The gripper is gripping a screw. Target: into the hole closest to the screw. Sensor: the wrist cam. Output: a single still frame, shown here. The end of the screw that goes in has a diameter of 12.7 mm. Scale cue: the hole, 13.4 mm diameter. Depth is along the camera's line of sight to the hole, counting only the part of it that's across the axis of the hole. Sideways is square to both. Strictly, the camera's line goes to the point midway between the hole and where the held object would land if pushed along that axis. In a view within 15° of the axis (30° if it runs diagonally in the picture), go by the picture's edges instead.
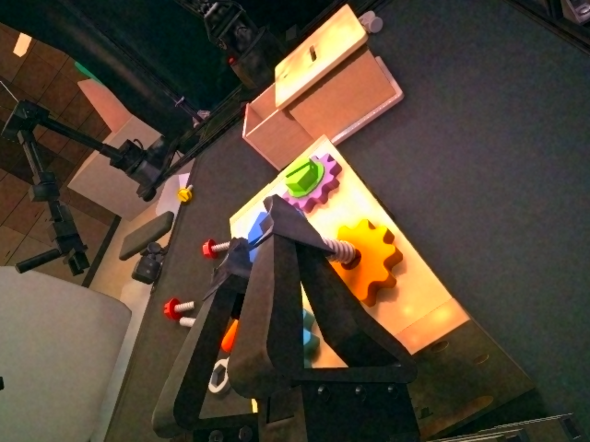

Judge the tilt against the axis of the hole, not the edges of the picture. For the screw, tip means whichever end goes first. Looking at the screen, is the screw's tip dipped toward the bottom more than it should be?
No

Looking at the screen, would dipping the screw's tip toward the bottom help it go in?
Yes

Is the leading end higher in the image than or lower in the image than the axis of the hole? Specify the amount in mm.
Higher, 2.3 mm

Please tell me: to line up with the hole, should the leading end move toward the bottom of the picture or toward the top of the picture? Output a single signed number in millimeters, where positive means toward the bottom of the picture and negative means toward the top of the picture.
2.3

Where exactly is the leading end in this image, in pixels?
(348, 252)

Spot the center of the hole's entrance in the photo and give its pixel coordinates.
(350, 259)

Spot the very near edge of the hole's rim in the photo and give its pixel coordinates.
(357, 265)

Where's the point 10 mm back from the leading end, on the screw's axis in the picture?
(336, 250)

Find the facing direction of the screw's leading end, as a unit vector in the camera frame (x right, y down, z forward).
[0.75, 0.17, 0.64]

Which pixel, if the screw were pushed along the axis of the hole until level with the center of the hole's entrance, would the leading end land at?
(352, 255)
